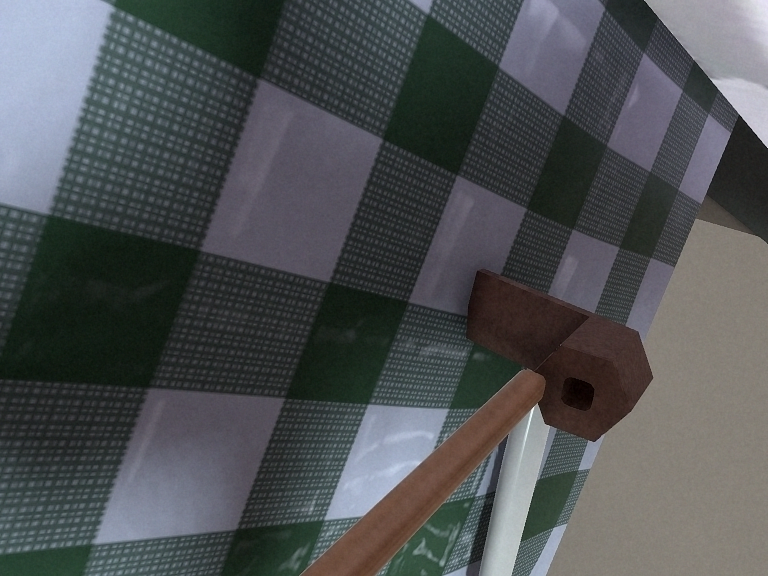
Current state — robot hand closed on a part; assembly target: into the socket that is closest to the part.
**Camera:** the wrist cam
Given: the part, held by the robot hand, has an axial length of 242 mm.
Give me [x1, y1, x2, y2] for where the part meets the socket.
[470, 330, 620, 480]
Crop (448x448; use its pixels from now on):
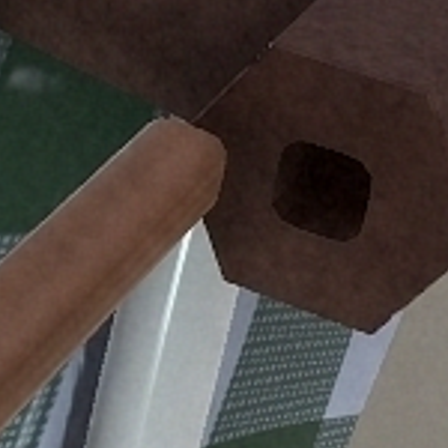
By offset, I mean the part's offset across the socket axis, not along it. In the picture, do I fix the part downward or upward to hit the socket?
Fix it downward in the picture.
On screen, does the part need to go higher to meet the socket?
No
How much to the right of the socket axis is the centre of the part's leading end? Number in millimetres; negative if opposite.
-8.0
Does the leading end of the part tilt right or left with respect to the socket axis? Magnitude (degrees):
0°
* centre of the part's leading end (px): [187, 158]
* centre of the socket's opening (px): [321, 191]
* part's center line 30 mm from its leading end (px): [3, 340]
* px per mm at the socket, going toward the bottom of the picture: 13.0
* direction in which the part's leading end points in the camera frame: [0.52, -0.26, 0.81]
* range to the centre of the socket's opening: 16.9 cm
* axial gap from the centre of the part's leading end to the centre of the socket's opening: 5.6 mm
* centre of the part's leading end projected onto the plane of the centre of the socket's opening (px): [215, 130]
